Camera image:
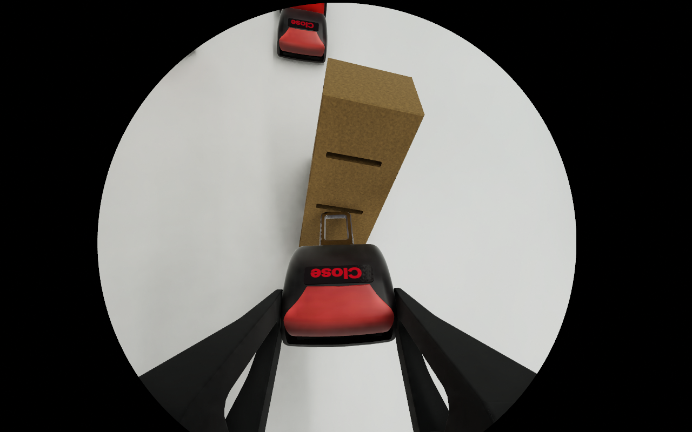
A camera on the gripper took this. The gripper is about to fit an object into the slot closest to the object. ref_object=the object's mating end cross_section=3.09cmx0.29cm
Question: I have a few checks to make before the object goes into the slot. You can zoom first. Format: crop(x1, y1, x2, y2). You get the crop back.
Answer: crop(210, 172, 470, 432)
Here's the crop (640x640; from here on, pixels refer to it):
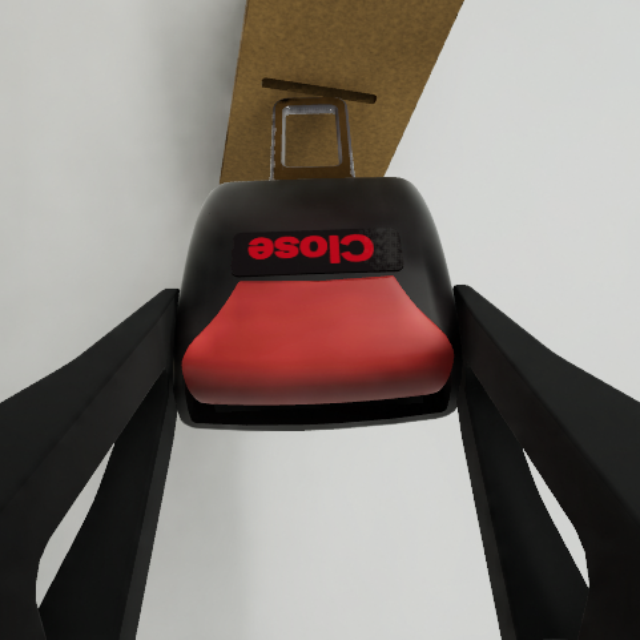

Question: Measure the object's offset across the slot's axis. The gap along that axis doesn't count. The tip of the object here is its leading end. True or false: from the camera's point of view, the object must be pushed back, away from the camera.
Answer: False

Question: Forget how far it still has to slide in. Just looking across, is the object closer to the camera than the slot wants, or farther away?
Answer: farther away

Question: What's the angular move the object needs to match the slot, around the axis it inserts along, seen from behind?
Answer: 12 degrees clockwise

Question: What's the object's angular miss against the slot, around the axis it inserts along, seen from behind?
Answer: 12 degrees counterclockwise

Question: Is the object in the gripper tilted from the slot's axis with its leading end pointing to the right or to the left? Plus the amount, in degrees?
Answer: 3° left

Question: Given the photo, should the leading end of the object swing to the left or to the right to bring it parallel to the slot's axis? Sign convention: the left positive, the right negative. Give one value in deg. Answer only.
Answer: -3

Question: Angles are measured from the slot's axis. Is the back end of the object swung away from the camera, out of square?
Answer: No

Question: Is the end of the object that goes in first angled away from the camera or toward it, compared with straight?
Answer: away

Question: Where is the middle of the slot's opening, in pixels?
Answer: [319, 91]

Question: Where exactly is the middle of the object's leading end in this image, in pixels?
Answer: [309, 100]

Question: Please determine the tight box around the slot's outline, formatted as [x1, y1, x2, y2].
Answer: [261, 78, 376, 103]

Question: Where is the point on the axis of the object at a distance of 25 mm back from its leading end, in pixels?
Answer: [311, 161]

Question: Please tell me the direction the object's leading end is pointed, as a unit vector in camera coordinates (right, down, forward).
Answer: [-0.05, -0.60, 0.80]

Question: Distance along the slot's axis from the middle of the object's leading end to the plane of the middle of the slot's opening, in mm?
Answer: 2.6 mm

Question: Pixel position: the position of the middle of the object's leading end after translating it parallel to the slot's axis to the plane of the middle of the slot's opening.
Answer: [310, 93]

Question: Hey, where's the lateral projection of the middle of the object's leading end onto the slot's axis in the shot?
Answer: [319, 97]

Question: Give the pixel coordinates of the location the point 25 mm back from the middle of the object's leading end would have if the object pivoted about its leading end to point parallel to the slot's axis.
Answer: [306, 175]
